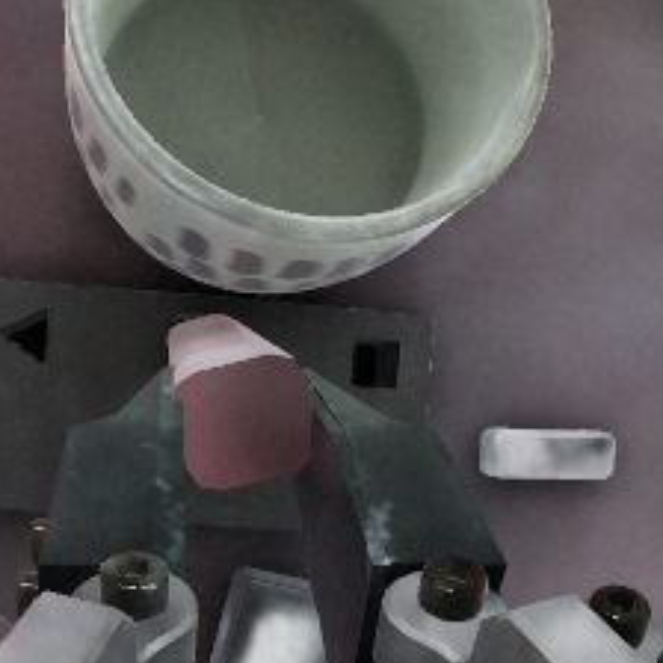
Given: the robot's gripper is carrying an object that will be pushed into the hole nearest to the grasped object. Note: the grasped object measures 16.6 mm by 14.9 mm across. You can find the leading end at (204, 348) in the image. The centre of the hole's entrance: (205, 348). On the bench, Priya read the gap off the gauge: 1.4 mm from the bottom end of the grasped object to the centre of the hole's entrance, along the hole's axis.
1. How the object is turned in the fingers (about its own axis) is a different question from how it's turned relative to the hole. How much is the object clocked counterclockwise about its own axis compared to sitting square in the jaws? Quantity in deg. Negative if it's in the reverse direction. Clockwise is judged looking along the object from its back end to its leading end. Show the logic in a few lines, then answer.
Across its leading end, its midline runs from (171, 356) to (238, 340)
Square in the fingers, that would run from (170, 347) to (239, 349)
So it's rolled about 16° counterclockwise
Final answer: 16
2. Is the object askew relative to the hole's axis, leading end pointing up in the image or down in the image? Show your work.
Leading end at (204, 348)
50 mm back along its center line: (216, 369)
If it were straight, that would be at (227, 336)
The difference has a component of 32.7 px down in the image
At about 5.33 px/mm, that's 32.7 / 5.33 = 6.1 mm
Its back end leans asin(6.1 / 50) = 7° that way, so its leading end points up in the image
Final answer: Up
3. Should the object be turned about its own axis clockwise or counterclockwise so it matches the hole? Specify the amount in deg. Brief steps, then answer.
Across its leading end, its midline runs from (171, 356) to (238, 340)
Matched to the hole, that would run from (170, 345) to (238, 351)
So it's rolled about 18° counterclockwise
Final answer: 18° clockwise
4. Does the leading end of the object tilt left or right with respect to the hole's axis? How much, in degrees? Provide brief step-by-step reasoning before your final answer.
Leading end at (204, 348)
50 mm back along its center line: (216, 369)
If it were straight, that would be at (227, 336)
The difference has a component of 10.6 px left
At about 5.29 px/mm, that's 10.6 / 5.29 = 2.0 mm
Its back end leans asin(2.0 / 50) = 2° that way, so its leading end points right
Final answer: 2° right
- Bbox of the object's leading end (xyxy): [168, 313, 241, 382]
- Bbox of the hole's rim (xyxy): [166, 313, 244, 384]
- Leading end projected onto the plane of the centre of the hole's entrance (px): (204, 348)
